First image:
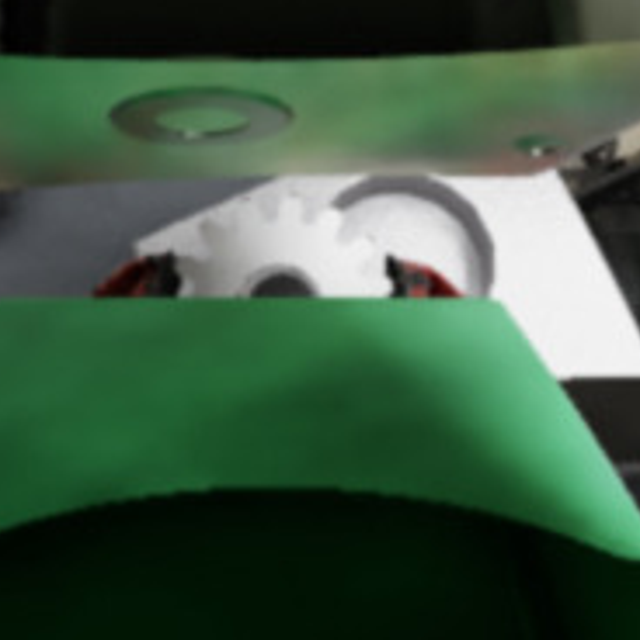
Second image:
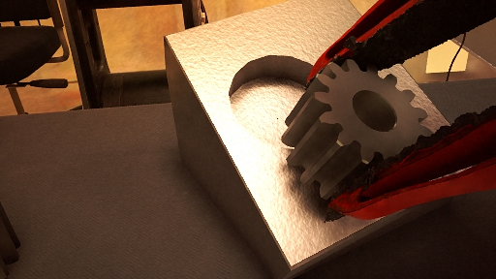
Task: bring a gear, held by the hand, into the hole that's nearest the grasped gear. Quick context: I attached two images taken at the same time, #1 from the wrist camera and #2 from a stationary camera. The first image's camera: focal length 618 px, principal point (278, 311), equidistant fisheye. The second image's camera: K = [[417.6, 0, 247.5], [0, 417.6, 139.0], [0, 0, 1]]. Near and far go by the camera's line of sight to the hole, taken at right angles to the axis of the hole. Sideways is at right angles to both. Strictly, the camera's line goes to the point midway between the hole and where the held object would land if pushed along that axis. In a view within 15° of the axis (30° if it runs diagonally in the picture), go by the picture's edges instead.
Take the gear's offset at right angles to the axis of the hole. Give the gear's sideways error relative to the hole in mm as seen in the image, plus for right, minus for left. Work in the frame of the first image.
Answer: -28.5 mm

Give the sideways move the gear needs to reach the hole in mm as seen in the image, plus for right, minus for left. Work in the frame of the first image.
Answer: +28.5 mm

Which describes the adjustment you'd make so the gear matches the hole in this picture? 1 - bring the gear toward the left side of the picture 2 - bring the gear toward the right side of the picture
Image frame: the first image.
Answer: 2

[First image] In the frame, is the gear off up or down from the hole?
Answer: down

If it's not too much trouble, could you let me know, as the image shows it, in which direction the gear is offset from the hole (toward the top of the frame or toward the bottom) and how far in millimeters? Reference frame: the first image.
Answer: Toward the bottom of the frame, 13.2 mm

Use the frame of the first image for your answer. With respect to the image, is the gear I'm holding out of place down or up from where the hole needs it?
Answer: down

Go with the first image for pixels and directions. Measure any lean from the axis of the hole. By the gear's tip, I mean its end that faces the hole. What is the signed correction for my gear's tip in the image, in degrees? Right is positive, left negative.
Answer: 3°

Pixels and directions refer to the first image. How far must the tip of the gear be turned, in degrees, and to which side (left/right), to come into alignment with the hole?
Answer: 3 degrees, right

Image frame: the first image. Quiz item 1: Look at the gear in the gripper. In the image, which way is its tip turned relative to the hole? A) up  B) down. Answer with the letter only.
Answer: A
